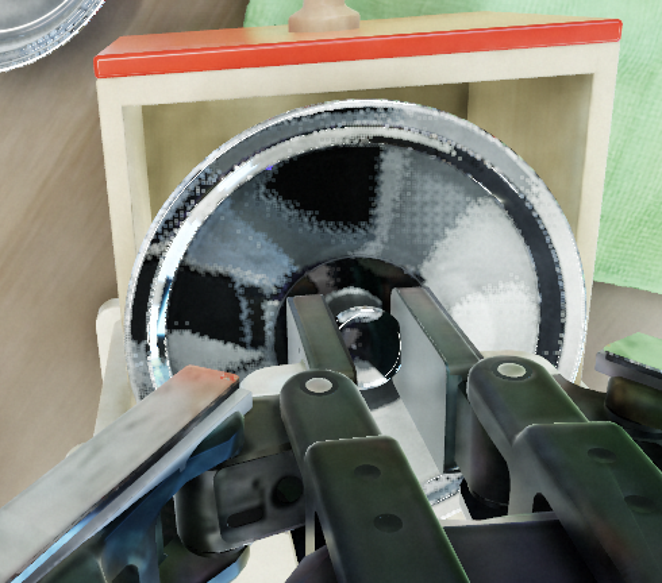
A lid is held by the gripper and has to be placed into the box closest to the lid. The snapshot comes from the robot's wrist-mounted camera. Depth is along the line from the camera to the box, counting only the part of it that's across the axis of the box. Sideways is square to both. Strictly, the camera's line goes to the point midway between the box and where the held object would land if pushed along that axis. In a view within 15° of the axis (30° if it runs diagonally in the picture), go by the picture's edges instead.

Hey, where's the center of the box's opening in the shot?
(355, 327)
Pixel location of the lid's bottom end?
(351, 331)
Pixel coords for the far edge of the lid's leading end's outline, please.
(431, 487)
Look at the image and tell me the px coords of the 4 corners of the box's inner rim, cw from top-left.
(121, 105), (595, 72), (547, 507), (162, 532)
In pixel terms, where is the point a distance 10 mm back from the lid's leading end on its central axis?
(361, 346)
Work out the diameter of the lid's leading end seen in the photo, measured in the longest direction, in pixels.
397
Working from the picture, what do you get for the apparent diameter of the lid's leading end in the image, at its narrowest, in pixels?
369
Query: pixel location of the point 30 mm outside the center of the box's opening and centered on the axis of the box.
(385, 385)
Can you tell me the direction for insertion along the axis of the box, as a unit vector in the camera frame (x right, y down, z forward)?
[-0.01, -0.36, 0.93]
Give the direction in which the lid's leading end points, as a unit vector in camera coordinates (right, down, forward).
[0.00, -0.25, 0.97]
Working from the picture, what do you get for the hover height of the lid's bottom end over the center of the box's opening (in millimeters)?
18.6
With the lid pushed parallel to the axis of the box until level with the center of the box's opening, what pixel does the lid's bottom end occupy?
(336, 299)
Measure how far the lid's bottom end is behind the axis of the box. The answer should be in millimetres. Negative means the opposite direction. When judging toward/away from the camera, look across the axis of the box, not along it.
-8.7
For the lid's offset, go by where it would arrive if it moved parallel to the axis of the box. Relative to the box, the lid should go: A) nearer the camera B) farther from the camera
B
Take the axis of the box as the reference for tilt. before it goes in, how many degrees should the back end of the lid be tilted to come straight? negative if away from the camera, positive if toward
-6°
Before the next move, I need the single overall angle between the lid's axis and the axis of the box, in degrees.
6
